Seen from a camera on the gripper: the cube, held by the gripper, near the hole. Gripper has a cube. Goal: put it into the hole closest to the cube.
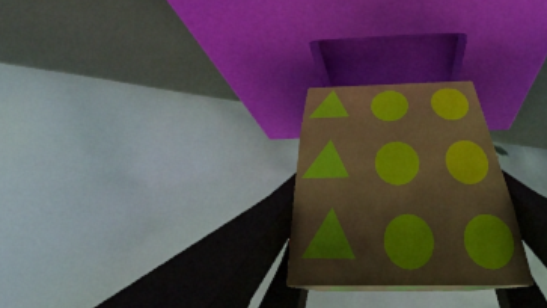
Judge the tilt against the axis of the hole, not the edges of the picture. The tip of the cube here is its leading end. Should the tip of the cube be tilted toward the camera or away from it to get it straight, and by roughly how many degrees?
Away from the camera, 3°

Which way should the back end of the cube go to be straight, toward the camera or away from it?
Toward the camera, by 3°.

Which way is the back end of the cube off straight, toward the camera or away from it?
Away from the camera, by 3°.
